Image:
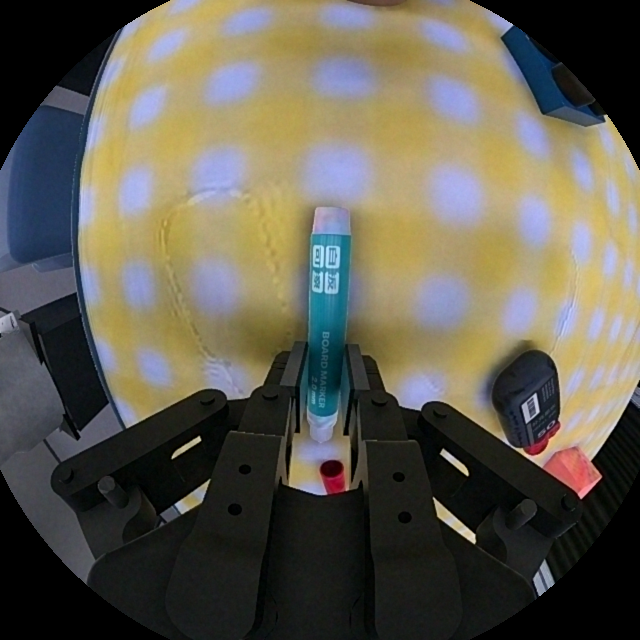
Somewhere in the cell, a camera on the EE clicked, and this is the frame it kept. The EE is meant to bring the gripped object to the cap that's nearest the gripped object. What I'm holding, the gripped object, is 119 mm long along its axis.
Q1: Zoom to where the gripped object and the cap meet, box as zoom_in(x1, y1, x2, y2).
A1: zoom_in(260, 360, 410, 510)
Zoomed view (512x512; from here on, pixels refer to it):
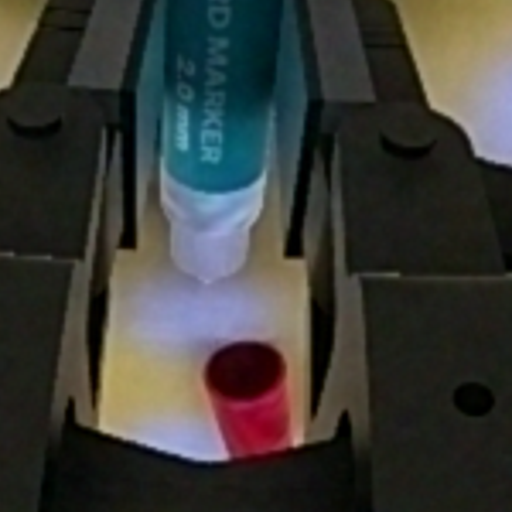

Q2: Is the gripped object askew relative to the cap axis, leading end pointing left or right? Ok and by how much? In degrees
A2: Left, 10°

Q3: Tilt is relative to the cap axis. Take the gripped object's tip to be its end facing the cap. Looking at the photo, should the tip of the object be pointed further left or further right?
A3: It should be pointed further right.

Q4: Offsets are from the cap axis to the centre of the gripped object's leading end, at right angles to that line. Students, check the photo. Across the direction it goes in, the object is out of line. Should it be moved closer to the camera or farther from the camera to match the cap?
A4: Farther

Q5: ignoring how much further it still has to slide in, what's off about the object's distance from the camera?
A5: it's too close

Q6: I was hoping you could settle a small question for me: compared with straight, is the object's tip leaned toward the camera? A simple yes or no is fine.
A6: No

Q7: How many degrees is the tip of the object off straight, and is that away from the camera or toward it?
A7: 2°, away from the camera

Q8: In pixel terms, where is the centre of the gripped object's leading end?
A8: (207, 279)

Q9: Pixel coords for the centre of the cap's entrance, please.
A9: (244, 370)

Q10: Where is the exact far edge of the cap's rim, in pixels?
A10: (237, 344)

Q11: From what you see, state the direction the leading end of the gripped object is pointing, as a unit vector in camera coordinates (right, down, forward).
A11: [-0.04, 0.94, 0.34]

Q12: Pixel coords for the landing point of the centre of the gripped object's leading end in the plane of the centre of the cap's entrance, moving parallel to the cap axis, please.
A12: (231, 382)

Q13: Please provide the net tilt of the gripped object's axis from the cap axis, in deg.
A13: 11°
